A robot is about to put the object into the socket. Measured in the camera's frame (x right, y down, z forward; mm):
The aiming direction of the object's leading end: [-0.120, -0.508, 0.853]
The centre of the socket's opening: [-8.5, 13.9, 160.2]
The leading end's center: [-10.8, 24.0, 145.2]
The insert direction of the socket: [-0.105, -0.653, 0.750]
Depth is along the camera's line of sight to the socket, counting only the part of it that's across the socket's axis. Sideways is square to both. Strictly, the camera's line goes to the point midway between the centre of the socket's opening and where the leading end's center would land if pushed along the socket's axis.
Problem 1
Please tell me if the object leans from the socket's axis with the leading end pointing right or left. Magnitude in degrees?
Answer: left, 1 degree

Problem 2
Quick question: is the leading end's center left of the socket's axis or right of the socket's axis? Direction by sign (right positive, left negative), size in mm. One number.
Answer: -4

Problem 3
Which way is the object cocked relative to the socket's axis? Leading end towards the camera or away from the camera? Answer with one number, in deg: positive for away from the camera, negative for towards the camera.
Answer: +10

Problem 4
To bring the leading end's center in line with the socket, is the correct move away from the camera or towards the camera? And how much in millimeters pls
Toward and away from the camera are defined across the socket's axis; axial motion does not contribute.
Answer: away, 2 mm
